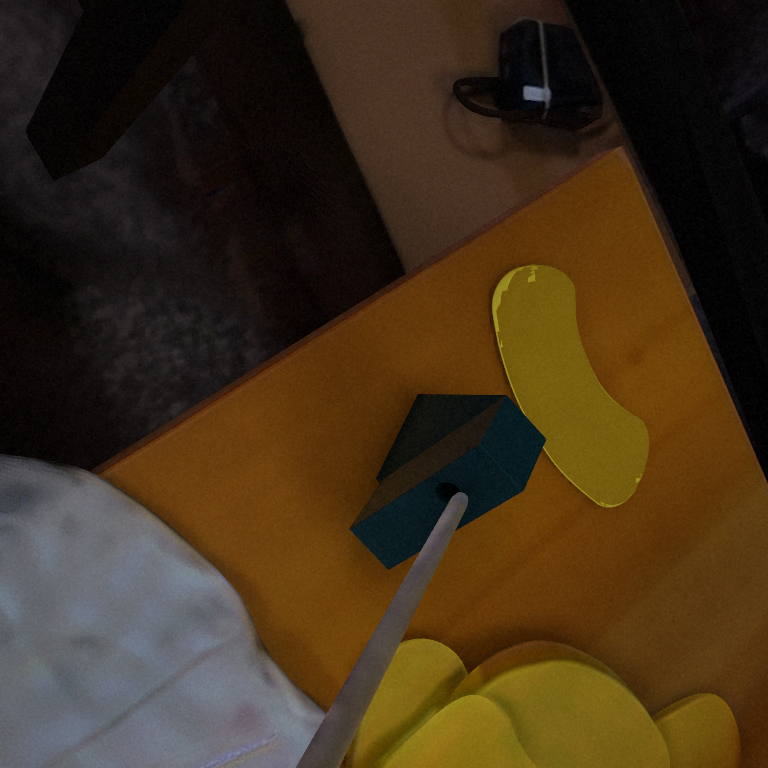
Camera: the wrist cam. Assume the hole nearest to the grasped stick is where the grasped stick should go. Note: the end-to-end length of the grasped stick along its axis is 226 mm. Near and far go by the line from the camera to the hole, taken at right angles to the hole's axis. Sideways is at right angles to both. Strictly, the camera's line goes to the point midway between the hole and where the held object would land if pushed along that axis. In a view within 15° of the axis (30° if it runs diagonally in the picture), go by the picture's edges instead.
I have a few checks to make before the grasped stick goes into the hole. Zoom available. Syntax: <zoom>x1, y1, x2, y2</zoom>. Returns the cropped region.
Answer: <zoom>390, 450, 490, 550</zoom>
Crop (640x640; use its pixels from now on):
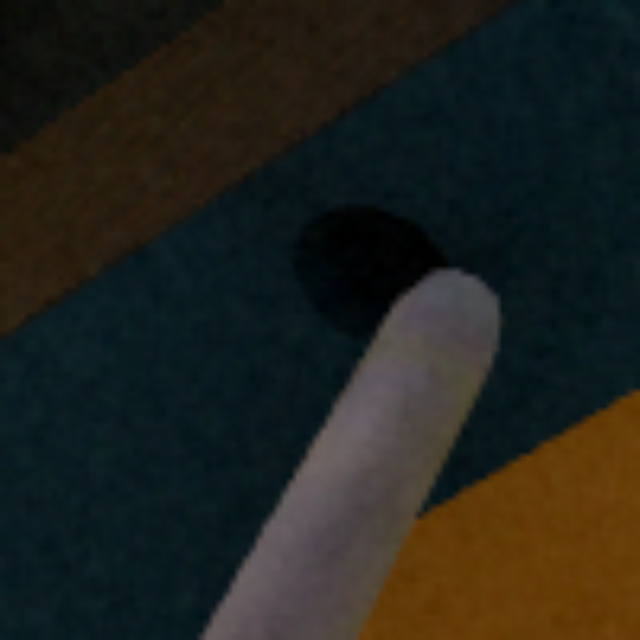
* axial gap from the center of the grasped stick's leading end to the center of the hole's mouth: 1 mm
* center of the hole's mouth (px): (374, 277)
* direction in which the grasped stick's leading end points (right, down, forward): [0.34, -0.40, 0.85]
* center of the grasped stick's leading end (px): (462, 299)

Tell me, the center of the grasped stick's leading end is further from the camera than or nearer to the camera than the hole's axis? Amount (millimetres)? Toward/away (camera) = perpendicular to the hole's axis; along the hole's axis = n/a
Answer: nearer, 2 mm

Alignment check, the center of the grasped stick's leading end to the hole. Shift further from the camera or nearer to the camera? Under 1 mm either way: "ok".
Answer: further

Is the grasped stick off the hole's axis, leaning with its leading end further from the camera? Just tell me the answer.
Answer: yes

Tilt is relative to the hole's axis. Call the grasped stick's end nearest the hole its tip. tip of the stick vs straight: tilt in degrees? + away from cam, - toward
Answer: +5.4°
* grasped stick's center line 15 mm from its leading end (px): (365, 481)
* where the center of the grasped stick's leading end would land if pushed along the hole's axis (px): (465, 292)
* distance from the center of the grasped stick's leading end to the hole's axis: 4 mm
